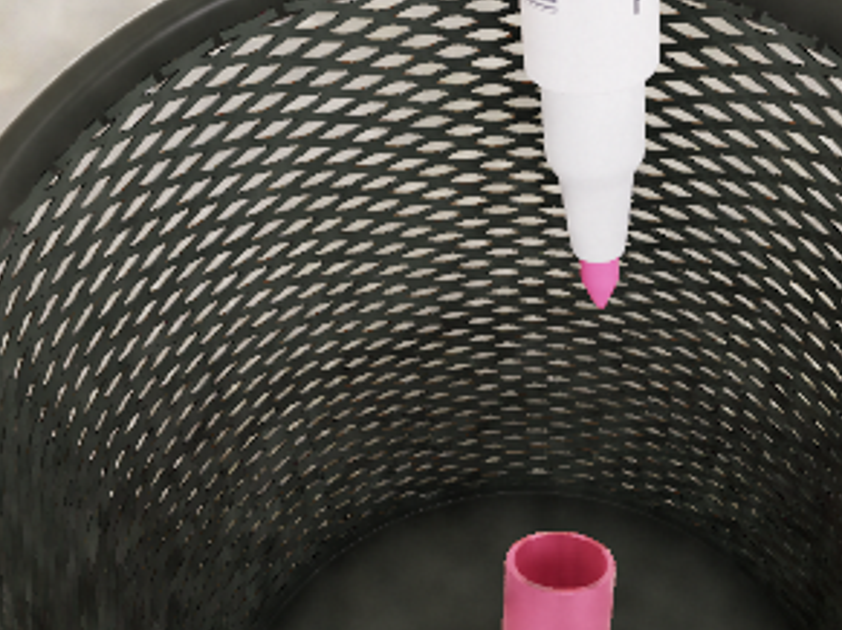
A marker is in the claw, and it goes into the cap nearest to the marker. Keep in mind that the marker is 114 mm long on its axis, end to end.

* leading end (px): [600, 305]
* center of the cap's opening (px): [560, 561]
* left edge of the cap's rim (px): [513, 557]
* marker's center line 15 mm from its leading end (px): [595, 161]
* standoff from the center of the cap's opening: 27.5 mm
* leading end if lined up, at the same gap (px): [577, 310]
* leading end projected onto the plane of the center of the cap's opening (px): [581, 554]
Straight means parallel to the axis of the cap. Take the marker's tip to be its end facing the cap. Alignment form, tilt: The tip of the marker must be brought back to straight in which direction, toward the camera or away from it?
The tip must be brought back 11° toward the camera.
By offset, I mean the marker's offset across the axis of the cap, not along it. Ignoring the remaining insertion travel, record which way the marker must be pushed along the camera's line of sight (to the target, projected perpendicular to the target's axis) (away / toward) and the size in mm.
Toward, 1.4 mm
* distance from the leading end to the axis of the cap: 2.5 mm
